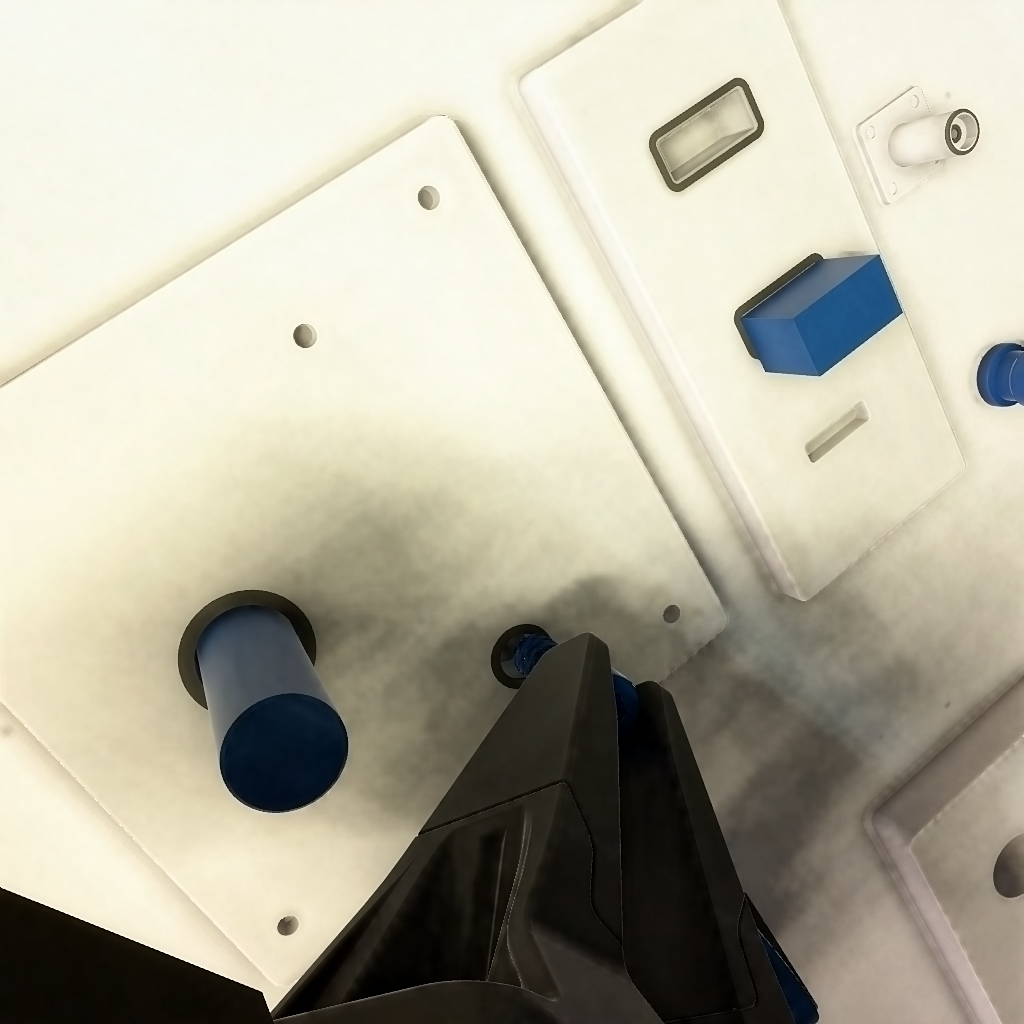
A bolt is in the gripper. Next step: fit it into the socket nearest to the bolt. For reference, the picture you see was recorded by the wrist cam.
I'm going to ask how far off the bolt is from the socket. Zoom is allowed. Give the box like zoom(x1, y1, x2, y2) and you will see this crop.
zoom(480, 600, 580, 700)
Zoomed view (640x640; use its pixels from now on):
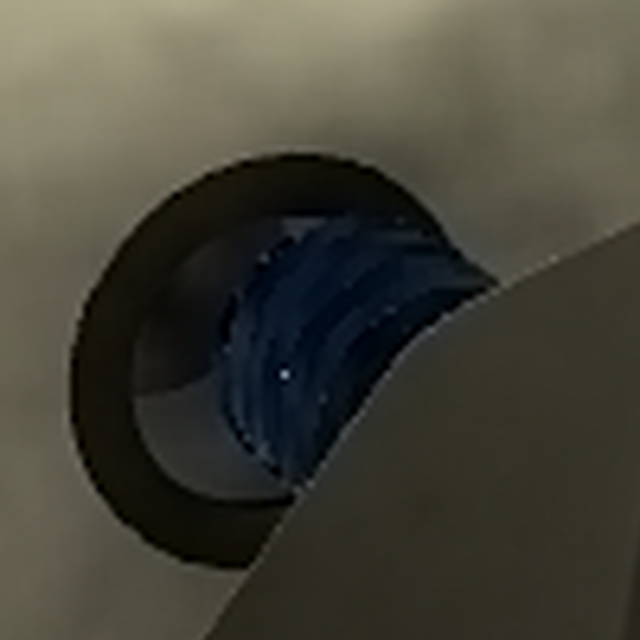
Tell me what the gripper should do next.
Shift the bolt 1 mm left and 1 mm toward the bottom of the picture. Then guide it straight in.
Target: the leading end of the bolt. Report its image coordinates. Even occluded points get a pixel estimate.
(341, 341)
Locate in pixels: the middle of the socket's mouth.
(274, 363)
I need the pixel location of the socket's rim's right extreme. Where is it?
(415, 344)
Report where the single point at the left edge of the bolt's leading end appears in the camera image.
(208, 360)
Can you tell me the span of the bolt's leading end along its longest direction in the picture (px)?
289
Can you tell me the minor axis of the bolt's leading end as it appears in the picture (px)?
245
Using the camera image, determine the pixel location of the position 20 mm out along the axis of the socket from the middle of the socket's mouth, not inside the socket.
(563, 612)
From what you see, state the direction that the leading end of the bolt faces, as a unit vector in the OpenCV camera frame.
[-0.38, -0.19, 0.91]
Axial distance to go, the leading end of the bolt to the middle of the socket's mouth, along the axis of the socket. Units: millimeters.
2 mm
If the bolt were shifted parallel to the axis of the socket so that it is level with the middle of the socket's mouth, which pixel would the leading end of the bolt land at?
(312, 317)
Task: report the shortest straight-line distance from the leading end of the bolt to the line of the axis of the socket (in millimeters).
2
